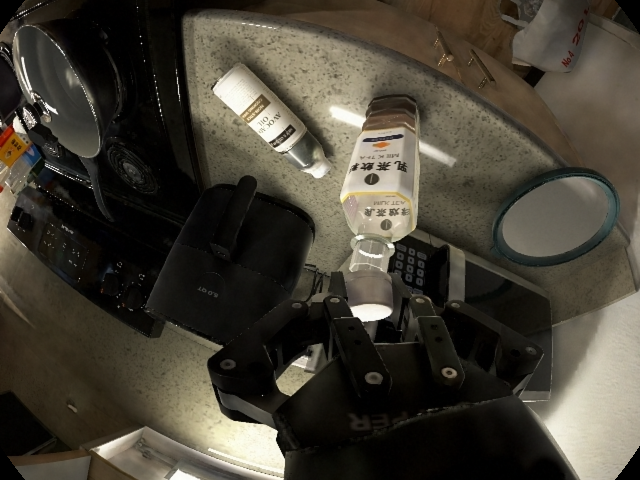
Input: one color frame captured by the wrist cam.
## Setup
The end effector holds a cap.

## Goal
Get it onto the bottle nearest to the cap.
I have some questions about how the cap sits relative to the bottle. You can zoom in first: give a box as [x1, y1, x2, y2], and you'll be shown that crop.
[320, 220, 430, 330]
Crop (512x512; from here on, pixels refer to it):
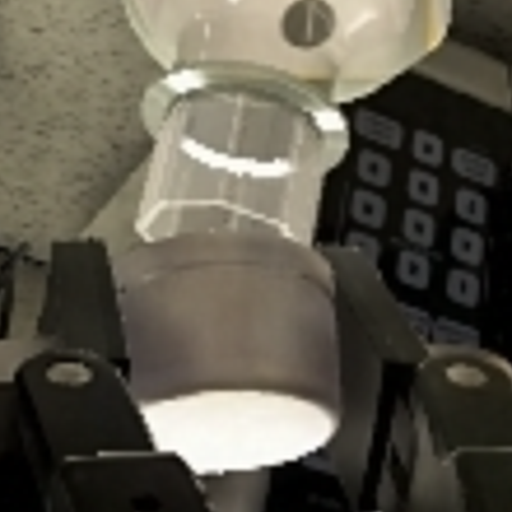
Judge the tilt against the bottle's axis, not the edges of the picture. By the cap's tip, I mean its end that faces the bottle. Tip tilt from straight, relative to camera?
2.9° away from the camera.
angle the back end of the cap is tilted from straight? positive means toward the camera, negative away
+2.9°
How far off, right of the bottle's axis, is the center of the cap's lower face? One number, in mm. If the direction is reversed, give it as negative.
0.7
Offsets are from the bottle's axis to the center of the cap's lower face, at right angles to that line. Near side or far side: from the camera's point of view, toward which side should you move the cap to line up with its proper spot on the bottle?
Far side
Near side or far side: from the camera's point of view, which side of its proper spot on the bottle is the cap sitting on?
Near side
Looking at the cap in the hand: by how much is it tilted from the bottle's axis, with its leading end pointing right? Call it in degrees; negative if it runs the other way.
-13.7
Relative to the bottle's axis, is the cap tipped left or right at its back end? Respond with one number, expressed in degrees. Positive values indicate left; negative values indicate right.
-13.7
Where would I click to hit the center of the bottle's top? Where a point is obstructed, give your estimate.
(220, 242)
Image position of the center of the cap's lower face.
(216, 283)
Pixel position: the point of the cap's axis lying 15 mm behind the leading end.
(221, 386)
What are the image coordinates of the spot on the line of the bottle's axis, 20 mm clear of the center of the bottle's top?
(193, 365)
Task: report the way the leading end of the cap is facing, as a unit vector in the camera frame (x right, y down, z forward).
[0.04, -0.82, 0.57]
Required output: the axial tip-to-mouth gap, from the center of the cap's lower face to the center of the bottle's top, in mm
12.6
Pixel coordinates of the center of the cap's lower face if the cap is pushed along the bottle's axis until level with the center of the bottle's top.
(233, 203)
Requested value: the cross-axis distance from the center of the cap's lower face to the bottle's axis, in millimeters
13.2
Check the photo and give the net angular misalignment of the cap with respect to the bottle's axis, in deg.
14.0
